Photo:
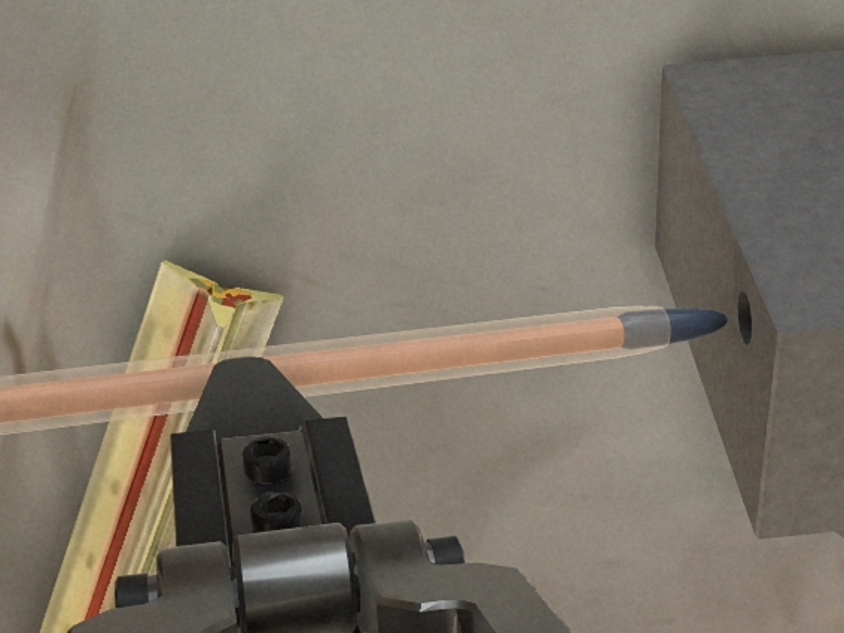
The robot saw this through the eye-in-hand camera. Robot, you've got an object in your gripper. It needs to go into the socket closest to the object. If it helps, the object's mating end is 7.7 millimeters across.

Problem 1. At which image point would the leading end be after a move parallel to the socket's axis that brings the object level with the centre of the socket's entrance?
[740, 318]
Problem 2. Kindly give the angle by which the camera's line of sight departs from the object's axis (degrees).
63 degrees
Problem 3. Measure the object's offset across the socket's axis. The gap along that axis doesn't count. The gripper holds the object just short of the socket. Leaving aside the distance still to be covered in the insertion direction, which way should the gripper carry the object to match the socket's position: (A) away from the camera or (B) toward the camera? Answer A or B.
B
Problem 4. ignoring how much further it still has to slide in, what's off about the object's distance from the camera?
it's too far
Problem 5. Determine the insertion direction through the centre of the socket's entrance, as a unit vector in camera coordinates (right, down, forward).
[0.99, -0.09, 0.05]
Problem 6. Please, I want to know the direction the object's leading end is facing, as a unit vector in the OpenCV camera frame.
[0.95, -0.11, 0.29]
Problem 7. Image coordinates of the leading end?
[726, 319]
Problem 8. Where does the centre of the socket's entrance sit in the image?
[744, 317]
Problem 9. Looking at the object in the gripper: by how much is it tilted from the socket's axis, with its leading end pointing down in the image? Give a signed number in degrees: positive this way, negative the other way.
-1
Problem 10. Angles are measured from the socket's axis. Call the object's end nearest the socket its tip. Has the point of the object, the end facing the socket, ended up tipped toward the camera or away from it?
Away from it
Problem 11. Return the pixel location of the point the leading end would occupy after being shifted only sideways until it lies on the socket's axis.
[730, 319]
